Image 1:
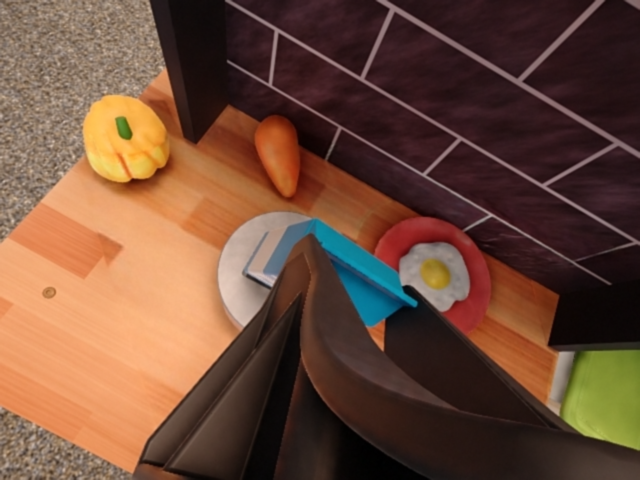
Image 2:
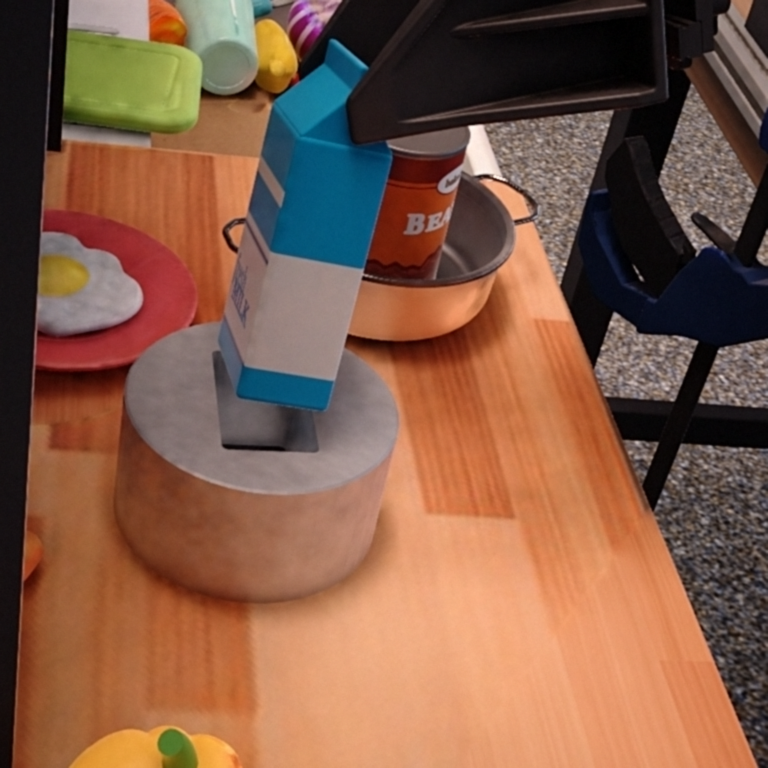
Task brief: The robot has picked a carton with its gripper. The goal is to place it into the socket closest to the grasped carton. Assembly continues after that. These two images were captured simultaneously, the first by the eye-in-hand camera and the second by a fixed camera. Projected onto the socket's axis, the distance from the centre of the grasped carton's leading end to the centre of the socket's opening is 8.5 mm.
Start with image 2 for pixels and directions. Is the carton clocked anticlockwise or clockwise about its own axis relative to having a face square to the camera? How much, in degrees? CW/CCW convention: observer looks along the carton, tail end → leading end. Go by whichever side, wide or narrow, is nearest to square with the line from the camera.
14° anticlockwise

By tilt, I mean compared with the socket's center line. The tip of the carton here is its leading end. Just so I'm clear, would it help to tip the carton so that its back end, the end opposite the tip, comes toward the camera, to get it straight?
Yes

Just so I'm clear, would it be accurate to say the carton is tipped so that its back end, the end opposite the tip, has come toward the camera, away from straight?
No

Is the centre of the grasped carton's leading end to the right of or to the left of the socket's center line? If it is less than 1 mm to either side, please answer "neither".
neither

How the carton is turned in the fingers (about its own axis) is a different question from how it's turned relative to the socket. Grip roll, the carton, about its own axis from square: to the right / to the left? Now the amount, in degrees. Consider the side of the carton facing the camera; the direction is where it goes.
5° left

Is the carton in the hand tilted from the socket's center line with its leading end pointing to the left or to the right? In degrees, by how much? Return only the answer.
4° left

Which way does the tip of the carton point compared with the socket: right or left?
Left
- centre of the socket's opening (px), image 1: (285, 272)
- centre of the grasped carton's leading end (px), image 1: (286, 269)
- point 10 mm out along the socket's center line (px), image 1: (288, 268)
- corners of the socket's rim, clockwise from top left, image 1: (263, 235), (328, 270), (309, 310), (240, 274)
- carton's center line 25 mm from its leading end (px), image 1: (302, 270)
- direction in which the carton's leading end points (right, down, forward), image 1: [-0.39, 0.05, 0.92]
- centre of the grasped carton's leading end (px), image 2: (269, 377)
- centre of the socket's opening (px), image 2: (263, 399)
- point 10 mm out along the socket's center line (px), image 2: (268, 372)
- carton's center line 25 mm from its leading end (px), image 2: (289, 295)
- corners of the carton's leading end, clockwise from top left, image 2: (215, 343), (299, 357), (327, 414), (235, 400)
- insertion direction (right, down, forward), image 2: [-0.18, 0.79, 0.59]
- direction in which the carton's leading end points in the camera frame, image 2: [-0.25, 0.91, 0.32]
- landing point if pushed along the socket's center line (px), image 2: (265, 400)
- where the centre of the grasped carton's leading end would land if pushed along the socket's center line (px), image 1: (285, 272)

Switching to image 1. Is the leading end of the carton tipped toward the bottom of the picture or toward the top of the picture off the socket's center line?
up
